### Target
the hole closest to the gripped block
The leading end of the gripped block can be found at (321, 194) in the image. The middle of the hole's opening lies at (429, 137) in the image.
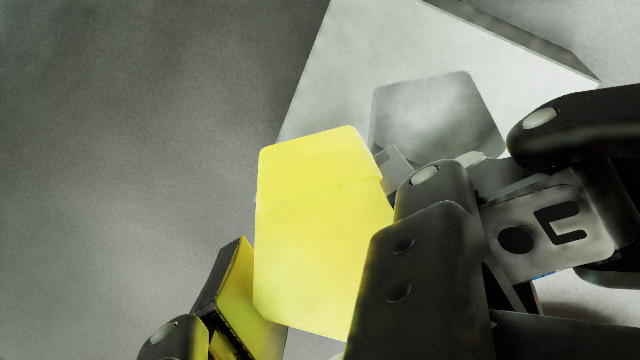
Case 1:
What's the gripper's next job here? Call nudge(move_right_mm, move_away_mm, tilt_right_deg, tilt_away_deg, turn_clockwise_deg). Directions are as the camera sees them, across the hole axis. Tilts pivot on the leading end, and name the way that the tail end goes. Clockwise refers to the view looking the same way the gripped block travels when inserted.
nudge(25.5, -14.1, -16, 8, 0)

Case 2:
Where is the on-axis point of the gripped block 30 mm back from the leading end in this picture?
(333, 244)

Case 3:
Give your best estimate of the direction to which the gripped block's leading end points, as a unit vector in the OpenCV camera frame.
[-0.09, -0.36, 0.93]

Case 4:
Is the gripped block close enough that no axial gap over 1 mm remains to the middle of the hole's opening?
no

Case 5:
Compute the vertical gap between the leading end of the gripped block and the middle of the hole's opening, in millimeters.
29.0 mm

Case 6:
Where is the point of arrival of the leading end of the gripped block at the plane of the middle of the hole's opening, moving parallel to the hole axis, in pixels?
(340, 154)

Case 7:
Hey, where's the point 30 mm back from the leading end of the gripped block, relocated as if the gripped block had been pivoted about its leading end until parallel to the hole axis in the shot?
(293, 252)
